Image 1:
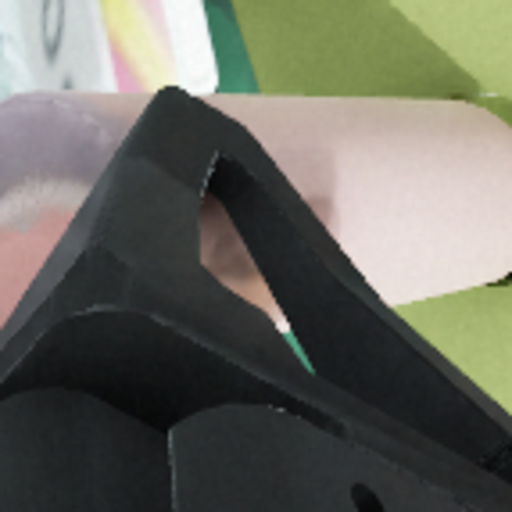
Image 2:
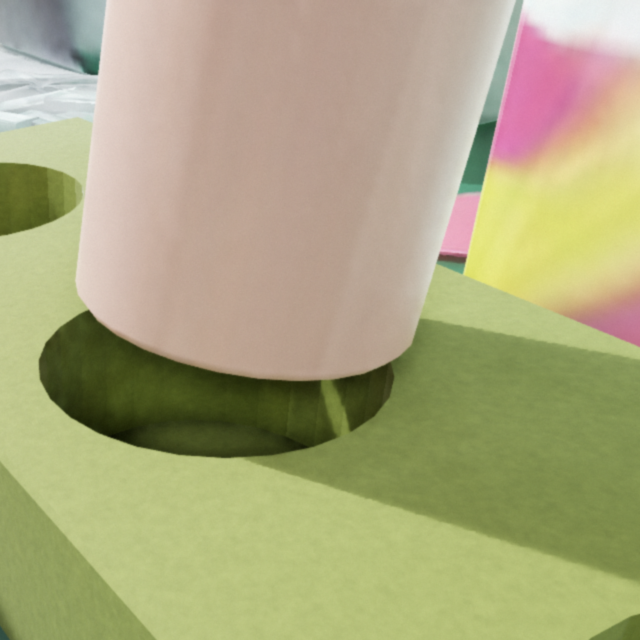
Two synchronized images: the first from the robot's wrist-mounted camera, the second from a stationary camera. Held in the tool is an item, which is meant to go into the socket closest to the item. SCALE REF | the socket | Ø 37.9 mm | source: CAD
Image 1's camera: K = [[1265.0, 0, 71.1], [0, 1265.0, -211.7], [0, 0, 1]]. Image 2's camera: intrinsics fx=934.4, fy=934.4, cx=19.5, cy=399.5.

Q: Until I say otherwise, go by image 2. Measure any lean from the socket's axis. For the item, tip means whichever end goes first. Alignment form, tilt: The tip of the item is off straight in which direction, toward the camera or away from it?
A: The tip is off straight by 4° toward the camera.
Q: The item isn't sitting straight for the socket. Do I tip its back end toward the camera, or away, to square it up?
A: Toward
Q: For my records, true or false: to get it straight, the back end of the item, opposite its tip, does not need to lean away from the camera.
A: True
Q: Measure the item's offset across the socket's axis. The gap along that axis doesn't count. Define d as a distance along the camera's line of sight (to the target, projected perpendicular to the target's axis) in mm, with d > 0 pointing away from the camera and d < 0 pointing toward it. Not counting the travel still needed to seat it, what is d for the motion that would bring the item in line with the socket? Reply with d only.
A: -2
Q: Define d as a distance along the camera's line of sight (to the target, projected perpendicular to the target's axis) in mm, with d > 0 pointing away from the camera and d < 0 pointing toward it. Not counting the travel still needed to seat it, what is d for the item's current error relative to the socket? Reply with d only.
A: 2
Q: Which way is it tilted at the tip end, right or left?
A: left
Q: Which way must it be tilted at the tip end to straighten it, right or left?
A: right
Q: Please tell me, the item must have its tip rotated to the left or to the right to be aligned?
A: To the right.
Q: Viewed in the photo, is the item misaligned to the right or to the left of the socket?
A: Right
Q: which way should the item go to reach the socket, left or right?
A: left
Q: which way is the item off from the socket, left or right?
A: right
